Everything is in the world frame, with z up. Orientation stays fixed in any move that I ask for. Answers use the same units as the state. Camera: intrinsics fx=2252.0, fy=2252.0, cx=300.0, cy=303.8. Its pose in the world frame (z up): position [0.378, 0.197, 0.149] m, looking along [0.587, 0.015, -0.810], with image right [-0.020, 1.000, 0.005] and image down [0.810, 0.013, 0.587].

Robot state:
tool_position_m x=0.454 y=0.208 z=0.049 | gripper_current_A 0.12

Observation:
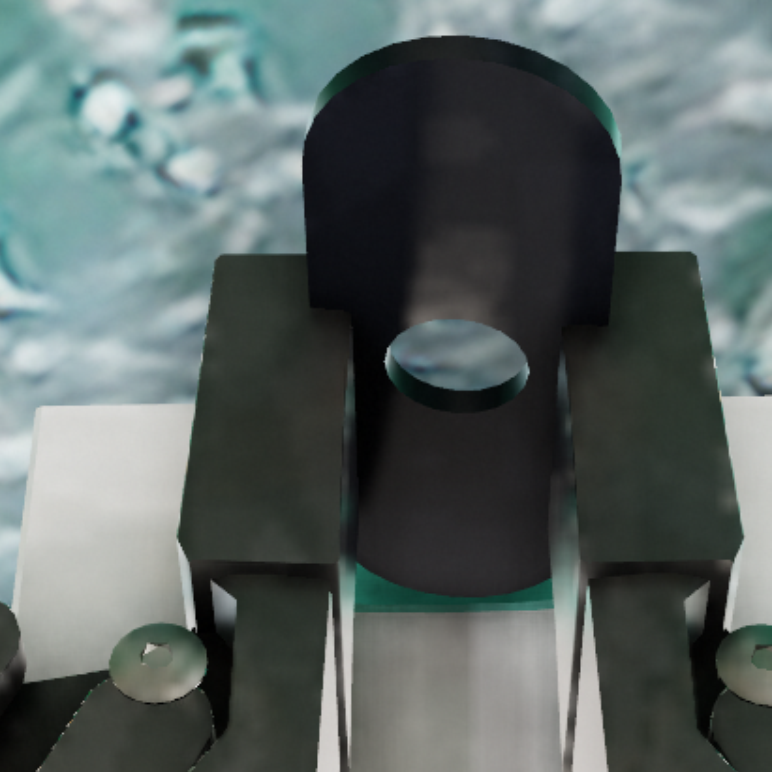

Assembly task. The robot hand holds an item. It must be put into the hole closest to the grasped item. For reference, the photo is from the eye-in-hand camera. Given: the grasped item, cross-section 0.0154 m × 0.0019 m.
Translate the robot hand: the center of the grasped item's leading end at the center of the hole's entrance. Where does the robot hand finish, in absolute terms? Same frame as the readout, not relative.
x=0.455 y=0.207 z=0.047

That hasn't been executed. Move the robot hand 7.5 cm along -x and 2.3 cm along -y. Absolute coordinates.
x=0.379 y=0.185 z=0.049

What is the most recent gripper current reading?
0.12 A
